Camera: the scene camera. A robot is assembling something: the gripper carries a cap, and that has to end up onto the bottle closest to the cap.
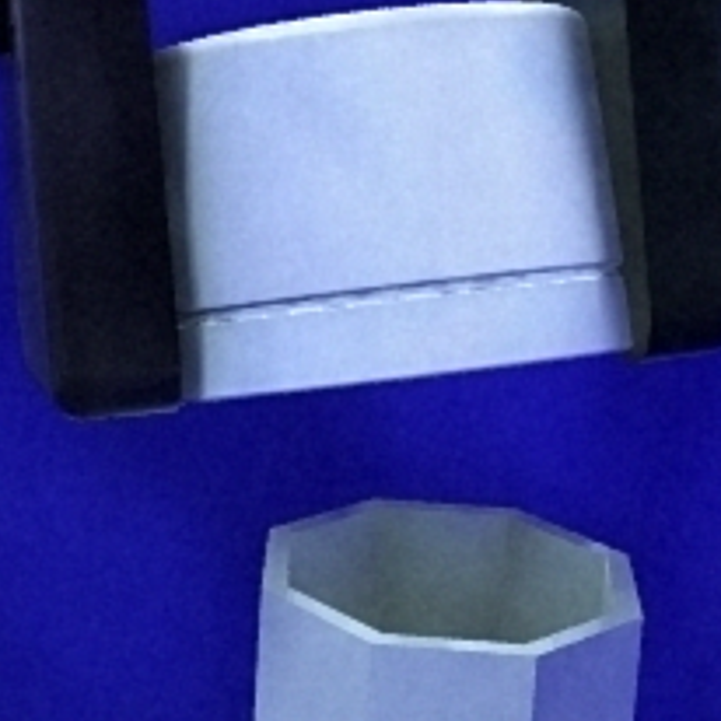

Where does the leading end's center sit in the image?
(387, 380)
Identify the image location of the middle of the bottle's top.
(449, 571)
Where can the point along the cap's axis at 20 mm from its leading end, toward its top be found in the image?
(345, 56)
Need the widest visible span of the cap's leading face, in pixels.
491 px
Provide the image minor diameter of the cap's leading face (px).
8 px
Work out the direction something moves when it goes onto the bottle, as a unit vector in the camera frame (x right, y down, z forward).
[-0.04, 0.98, 0.22]
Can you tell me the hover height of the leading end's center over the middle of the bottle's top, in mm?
12.6 mm
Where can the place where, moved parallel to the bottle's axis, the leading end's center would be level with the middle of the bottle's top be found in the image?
(375, 573)
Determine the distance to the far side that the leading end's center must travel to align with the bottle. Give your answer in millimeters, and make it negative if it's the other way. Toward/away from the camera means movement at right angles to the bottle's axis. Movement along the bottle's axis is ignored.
1.3
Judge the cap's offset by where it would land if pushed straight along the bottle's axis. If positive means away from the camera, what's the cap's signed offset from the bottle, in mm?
-1.3 mm
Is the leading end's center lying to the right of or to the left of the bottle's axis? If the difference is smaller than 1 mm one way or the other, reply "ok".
Left
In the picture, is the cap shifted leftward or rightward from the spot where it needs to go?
It's shifted leftward.
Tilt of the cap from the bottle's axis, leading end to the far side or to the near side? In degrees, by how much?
Near side, 17.2 degrees
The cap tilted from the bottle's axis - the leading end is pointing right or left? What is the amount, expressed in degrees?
Right, 11.3 degrees
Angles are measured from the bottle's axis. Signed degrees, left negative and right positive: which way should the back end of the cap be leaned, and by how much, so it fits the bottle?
+11.3°
